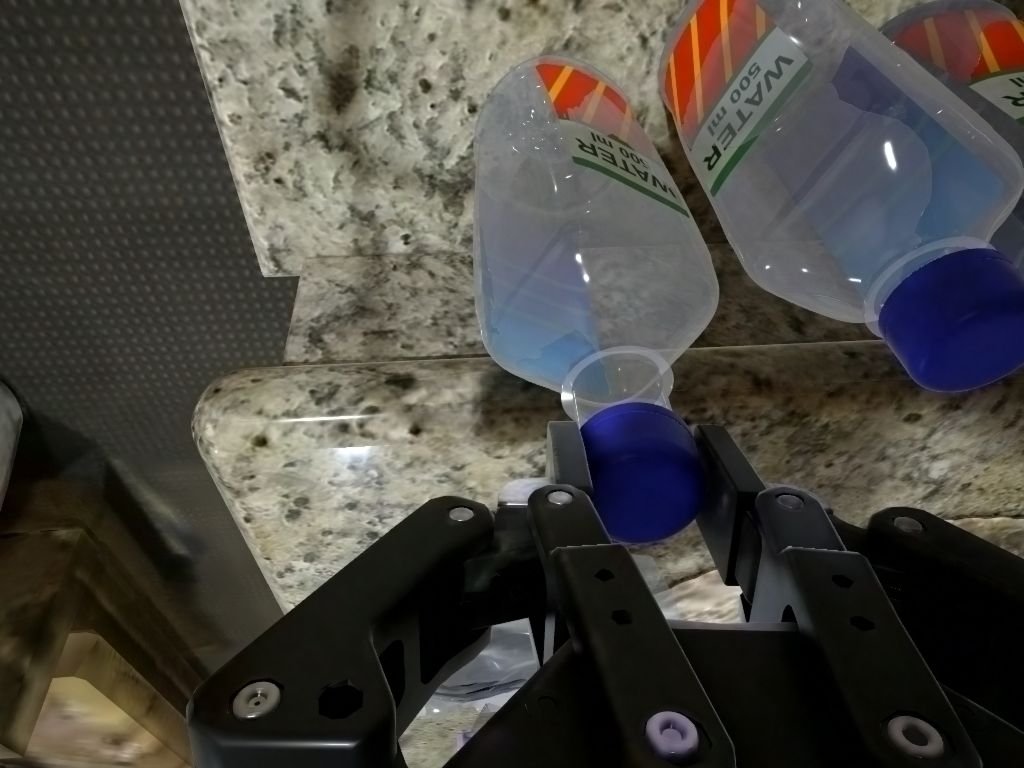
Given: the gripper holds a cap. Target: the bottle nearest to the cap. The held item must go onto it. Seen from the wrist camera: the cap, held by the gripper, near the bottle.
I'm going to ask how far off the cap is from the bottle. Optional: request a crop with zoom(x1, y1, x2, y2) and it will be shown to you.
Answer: zoom(510, 340, 740, 570)
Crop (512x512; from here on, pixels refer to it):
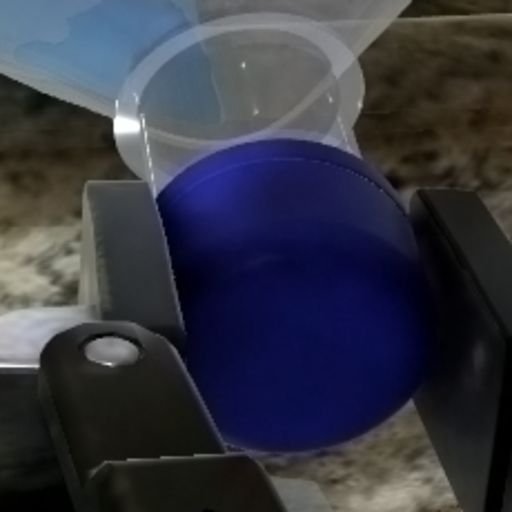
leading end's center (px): [271, 252]
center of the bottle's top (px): [260, 203]
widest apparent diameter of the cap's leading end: 277 px
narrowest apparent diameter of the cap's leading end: 219 px
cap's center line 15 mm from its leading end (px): [290, 336]
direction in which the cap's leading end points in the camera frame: [0.02, -0.50, 0.86]
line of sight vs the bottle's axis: 53°
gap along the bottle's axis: 7 mm
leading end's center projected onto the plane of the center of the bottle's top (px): [258, 202]

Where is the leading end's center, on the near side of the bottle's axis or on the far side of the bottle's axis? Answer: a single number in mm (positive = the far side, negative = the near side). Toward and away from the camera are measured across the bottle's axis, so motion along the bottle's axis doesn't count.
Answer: 0

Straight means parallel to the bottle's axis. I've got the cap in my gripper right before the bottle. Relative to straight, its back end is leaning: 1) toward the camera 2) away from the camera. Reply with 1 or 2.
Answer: 1

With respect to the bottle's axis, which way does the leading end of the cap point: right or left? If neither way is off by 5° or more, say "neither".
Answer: neither

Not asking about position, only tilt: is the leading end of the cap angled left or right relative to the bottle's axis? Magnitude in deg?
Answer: right, 1°
